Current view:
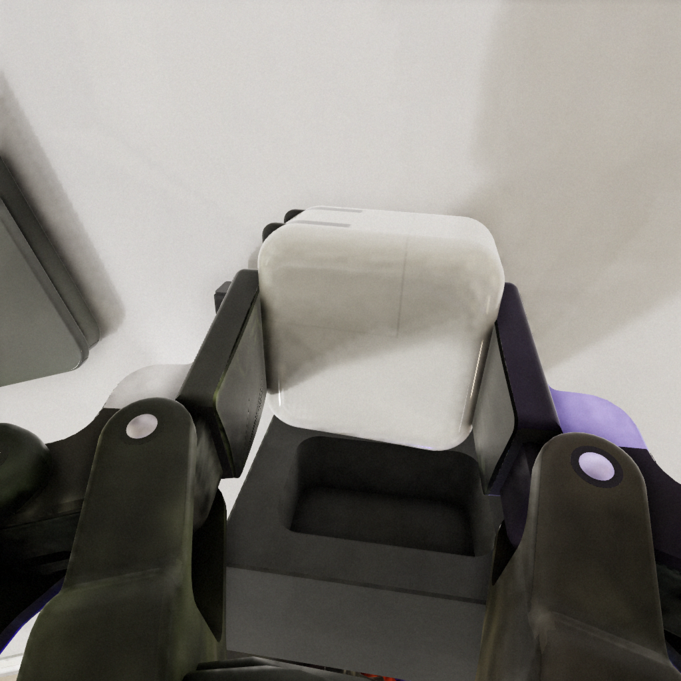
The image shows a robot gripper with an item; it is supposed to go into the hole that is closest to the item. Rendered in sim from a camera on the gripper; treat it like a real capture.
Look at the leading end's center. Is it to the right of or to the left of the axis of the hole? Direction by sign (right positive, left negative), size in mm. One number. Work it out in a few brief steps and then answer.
Leading end at (370, 409), hole at (385, 487)
Gap along the axis ≈ 15.4 mm
Pushed straight in, it lands at (366, 457)
Its miss has a component of 21.5 px left
Scale that way ≈ 4.05 px/mm
Offset = 21.5 / 4.05 = 5.3 mm
So: -5.3

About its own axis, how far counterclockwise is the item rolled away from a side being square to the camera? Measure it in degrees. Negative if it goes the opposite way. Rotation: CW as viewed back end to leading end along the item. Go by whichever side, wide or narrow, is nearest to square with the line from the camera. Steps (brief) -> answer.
Across its leading end, its midline runs from (293, 397) to (452, 422)
Square to the camera, that would run from (291, 402) to (451, 416)
So it's rolled about 7° clockwise
So: -7

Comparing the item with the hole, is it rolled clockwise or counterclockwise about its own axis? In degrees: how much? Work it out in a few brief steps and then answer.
Across its leading end, its midline runs from (293, 397) to (452, 422)
Matched to the hole, that would run from (291, 401) to (452, 418)
So it's rolled about 5° clockwise
So: clockwise, 5°

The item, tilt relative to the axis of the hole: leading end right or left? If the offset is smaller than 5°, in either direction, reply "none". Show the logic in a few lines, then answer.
Leading end at (370, 409)
30 mm back along its center line: (379, 294)
If it were straight, that would be at (379, 293)
The difference has a component of 0.4 px right
At about 4.78 px/mm, that's 0.4 / 4.78 = 0.1 mm
Its back end leans asin(0.1 / 30) = 0° that way
So: none

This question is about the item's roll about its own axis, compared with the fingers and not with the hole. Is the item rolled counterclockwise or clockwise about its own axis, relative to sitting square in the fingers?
clockwise

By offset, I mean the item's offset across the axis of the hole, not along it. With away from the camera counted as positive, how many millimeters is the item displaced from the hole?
9.3 mm

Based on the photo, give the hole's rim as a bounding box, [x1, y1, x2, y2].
[270, 433, 501, 560]

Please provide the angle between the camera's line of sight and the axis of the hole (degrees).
44°

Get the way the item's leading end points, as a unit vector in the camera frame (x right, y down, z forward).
[-0.03, 0.88, 0.48]

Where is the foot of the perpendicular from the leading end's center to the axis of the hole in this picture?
(391, 436)
